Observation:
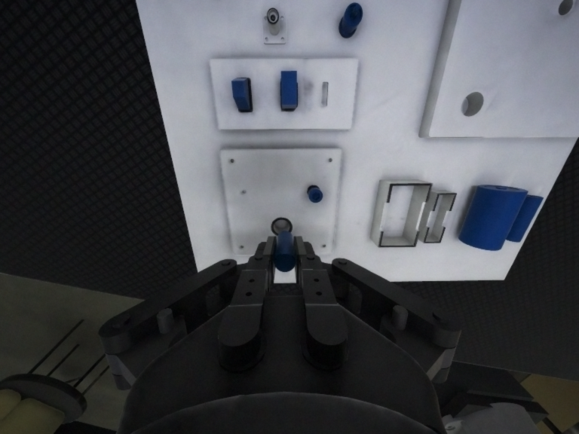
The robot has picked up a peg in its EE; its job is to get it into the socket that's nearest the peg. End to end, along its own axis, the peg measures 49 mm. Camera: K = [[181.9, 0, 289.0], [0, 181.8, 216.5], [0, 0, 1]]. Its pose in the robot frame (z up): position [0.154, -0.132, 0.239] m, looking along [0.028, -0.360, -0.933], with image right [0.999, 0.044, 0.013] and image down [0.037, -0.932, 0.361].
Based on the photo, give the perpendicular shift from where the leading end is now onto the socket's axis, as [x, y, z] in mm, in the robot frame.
[-4.0, 5.3, 0.0]
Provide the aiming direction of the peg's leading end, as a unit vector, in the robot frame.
[0.00, -0.11, -0.99]
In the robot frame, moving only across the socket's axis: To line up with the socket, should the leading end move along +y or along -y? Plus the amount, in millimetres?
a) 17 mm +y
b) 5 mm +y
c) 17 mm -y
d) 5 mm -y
b
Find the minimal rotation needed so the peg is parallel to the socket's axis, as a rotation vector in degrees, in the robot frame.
[6, 0, 0]
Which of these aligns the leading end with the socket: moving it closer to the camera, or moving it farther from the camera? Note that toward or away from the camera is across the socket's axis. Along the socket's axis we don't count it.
closer
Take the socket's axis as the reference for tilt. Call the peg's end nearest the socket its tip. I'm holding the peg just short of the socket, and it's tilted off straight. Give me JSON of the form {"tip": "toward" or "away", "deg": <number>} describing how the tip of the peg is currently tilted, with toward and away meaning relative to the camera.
{"tip": "away", "deg": 6.2}
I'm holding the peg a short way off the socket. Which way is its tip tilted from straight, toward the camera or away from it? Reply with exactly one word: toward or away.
away
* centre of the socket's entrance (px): x=281, y=227
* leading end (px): x=285, y=238
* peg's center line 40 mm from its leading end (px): x=285, y=257
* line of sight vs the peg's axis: 21.6°
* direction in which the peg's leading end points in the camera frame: [-0.02, -0.26, 0.97]
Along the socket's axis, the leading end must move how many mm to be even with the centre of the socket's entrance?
Can't tell exactly from this far: probably 3 to 23 mm. A closer look would settle it.
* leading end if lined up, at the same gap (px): x=281, y=233
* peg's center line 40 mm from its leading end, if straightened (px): x=284, y=261
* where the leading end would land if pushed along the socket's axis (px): x=285, y=231
